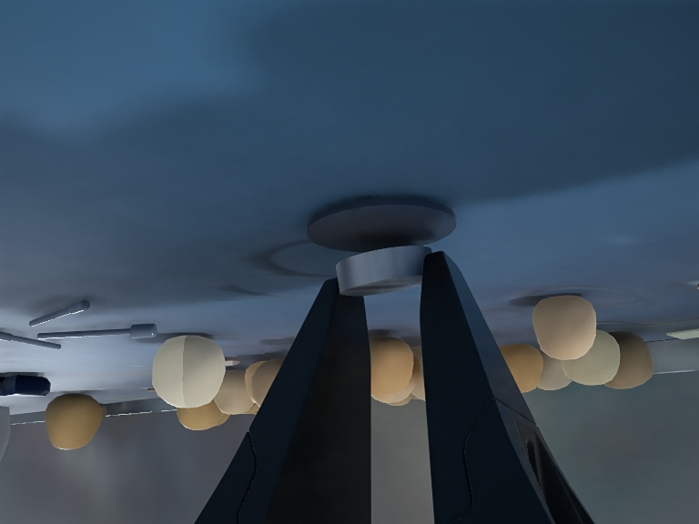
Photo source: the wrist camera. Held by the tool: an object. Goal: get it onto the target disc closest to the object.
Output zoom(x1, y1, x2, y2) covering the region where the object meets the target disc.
zoom(200, 110, 510, 420)
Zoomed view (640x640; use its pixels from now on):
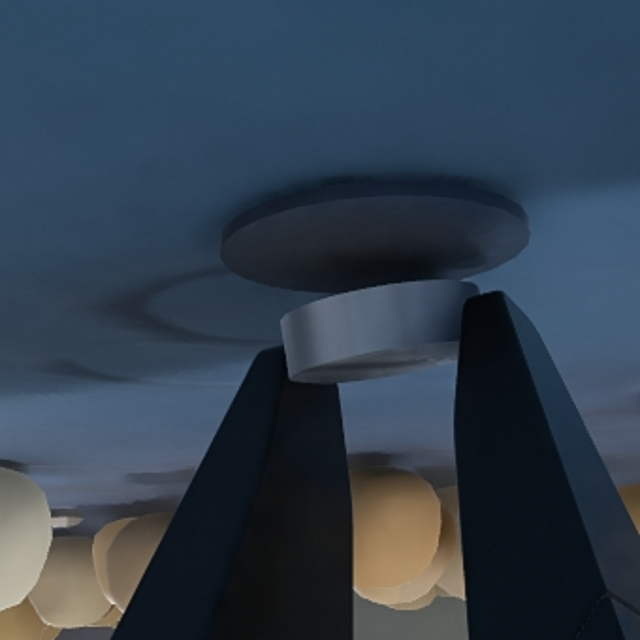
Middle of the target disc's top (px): [374, 250]
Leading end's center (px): [379, 306]
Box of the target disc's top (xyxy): [221, 195, 529, 294]
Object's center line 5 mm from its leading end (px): [387, 354]
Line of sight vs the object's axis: 79 degrees
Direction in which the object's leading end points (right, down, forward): [-0.16, -0.97, 0.19]
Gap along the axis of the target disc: 4.3 mm
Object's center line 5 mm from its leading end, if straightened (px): [382, 354]
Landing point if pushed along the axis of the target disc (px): [376, 265]
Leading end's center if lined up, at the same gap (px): [376, 293]
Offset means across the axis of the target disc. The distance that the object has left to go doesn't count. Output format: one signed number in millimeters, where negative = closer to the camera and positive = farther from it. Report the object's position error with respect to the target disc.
4.7
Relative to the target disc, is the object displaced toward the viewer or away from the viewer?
Away from the viewer
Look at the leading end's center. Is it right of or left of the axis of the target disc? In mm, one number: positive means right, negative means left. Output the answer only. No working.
+0.2
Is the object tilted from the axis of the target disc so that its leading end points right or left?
Left
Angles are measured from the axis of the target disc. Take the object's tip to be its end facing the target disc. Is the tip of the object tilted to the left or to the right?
The tip is tilted to the left.
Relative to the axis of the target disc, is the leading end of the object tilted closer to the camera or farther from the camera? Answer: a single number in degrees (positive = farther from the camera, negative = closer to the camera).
-5
